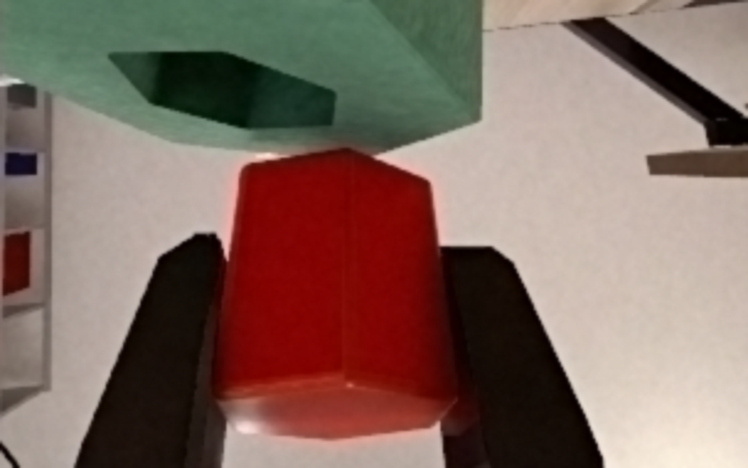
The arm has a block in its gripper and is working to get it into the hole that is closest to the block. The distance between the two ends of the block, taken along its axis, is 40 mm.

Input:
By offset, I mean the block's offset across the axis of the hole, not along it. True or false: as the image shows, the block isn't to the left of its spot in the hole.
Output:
True
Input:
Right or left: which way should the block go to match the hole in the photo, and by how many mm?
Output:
Left, 23.5 mm
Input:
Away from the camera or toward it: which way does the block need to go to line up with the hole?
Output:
toward
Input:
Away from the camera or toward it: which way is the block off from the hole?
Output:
away
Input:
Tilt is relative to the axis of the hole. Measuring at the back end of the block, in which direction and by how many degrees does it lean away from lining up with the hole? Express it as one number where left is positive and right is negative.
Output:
-4°
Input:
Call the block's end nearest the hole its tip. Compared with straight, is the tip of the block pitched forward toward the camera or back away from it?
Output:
The tip is pitched back away from the camera.
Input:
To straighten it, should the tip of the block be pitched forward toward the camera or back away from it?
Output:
The tip should be pitched forward toward the camera.
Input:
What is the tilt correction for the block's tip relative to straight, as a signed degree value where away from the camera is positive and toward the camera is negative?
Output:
-19°
